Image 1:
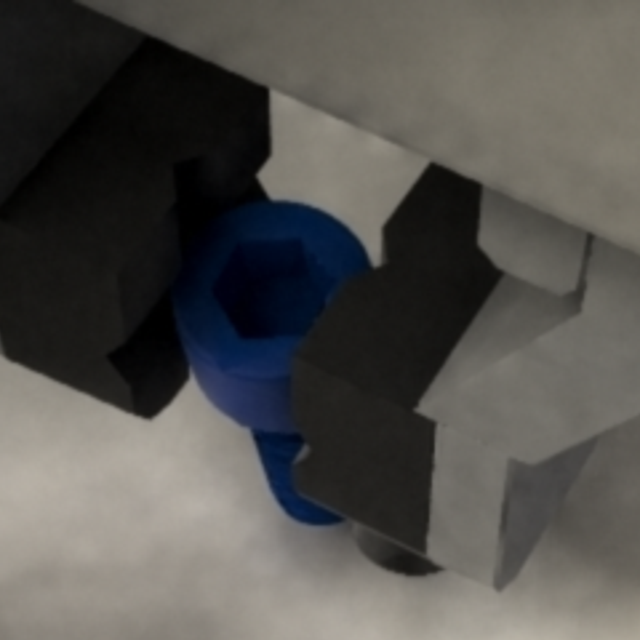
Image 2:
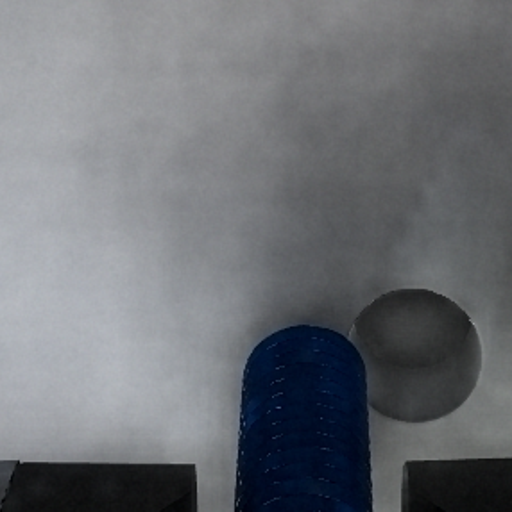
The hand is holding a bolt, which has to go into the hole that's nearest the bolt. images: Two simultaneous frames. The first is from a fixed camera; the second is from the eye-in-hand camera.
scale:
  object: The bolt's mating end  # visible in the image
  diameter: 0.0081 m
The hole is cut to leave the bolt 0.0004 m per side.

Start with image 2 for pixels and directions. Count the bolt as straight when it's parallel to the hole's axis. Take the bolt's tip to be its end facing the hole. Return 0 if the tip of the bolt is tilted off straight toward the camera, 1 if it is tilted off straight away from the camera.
0
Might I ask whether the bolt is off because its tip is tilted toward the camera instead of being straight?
Yes
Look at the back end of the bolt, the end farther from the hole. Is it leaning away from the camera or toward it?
Away
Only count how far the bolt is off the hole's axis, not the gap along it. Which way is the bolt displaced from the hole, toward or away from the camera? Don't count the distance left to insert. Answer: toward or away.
away
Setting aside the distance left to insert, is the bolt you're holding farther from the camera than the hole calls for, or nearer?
Farther
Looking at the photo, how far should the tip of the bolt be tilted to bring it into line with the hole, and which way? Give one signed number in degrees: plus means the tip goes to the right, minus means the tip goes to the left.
3.6°
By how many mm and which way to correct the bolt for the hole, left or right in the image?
7.2 mm right
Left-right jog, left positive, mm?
-7.2 mm
